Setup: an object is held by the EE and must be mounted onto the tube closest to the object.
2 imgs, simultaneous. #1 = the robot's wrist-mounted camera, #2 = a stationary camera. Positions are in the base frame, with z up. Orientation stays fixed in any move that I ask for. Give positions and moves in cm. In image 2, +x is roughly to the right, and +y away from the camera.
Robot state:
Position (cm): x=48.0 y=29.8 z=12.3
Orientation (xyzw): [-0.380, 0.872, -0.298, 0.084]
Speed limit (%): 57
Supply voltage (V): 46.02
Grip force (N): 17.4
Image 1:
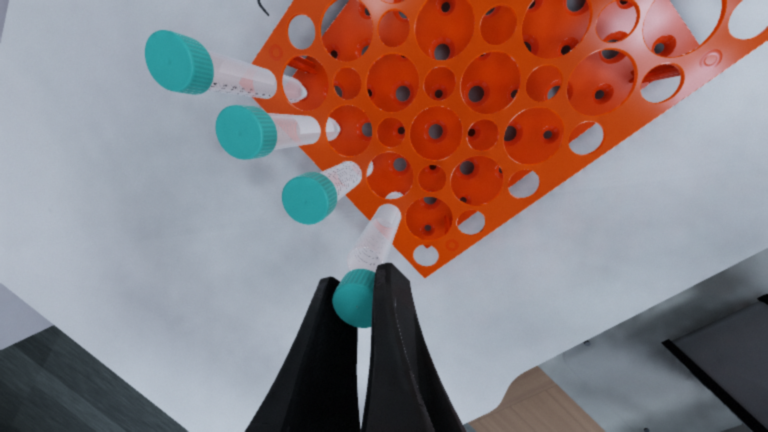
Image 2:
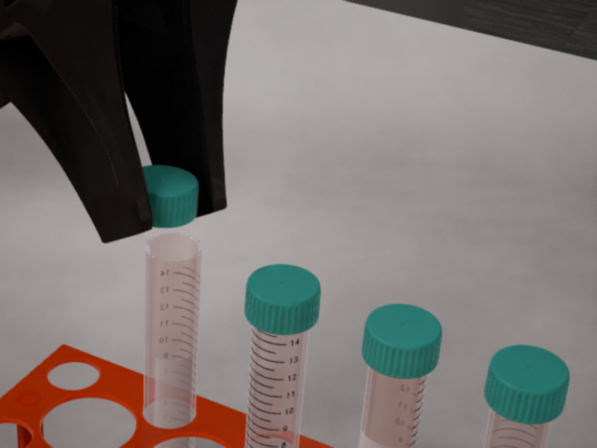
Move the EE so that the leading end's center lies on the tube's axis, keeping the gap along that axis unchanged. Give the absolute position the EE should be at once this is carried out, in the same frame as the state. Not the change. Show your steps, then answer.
Now at x=48.0 y=29.8 z=12.3
Move by x=0.5 y=-0.7 z=0.0
x: 48.0 + 0.5 = 48.5
y: 29.8 - 0.7 = 29.1
z: 12.3 + 0.0 = 12.3
So: x=48.5 y=29.1 z=12.3
